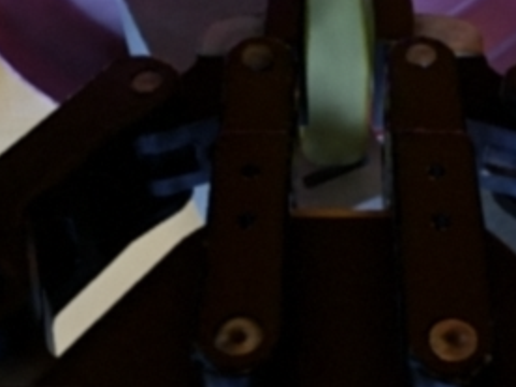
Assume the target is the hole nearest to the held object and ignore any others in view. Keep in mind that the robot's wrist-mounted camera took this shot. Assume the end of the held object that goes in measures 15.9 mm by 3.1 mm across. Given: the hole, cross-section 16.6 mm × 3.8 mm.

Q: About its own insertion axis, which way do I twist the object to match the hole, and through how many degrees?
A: Counterclockwise, through 24 degrees.

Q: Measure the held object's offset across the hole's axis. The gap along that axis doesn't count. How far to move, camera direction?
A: 2 mm toward the camera.

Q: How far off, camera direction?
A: 2 mm too far from the camera.

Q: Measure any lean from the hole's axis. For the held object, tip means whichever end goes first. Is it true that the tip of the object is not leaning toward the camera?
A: No
